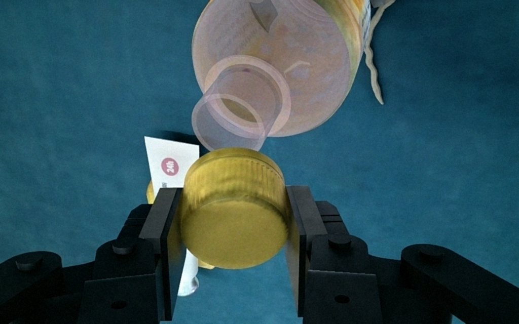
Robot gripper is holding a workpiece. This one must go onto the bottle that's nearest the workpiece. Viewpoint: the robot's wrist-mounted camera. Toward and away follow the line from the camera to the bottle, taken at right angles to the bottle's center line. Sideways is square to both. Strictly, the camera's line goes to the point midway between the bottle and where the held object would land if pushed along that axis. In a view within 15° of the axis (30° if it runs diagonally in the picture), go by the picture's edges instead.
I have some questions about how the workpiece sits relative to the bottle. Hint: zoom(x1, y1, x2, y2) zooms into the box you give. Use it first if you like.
zoom(100, 10, 360, 270)
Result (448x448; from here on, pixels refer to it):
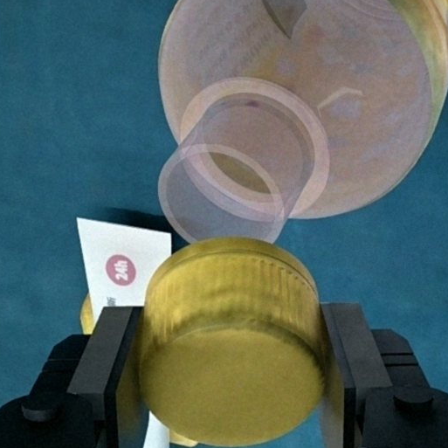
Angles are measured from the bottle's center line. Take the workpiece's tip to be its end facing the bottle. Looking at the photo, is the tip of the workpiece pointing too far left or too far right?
It's pointing too far left.
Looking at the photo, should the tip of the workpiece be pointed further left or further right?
It should be pointed further right.
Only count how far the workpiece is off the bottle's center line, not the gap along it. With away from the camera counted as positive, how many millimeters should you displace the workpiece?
-4 mm
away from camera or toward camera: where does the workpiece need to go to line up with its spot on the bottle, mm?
toward camera, 4 mm
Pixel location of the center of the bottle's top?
(219, 203)
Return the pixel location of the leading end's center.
(232, 305)
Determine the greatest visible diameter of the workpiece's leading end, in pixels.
173 px
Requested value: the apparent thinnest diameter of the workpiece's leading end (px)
130 px
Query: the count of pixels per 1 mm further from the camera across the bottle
4.1
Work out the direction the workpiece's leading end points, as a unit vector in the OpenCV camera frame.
[-0.04, -0.62, 0.78]
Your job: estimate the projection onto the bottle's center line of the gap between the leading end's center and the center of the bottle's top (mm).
18 mm
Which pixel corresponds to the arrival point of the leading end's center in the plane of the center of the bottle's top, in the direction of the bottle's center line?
(264, 248)
